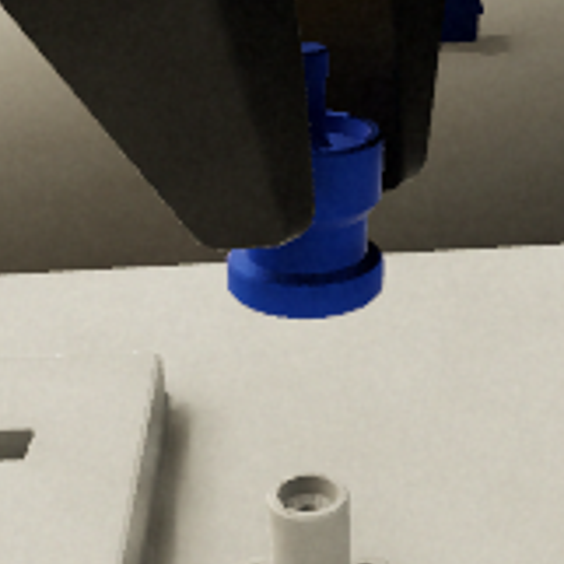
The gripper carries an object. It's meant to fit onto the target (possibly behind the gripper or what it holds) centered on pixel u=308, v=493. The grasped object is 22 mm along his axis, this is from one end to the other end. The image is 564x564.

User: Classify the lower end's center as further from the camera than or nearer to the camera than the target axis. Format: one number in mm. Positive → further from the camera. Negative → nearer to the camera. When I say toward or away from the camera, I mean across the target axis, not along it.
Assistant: 2.6

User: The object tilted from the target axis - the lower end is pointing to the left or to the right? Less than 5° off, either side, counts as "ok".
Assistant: ok

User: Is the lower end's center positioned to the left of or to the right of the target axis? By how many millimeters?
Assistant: 0.4 mm right

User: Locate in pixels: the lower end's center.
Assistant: (304, 287)

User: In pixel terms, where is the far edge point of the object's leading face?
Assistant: (303, 256)

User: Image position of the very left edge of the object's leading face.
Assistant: (227, 288)

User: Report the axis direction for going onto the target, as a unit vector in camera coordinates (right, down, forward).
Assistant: [0.09, 0.88, 0.47]

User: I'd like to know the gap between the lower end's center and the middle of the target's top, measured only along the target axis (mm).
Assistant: 21.7

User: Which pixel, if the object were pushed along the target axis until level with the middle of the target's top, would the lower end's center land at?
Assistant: (311, 478)

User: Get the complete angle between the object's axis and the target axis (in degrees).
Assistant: 2
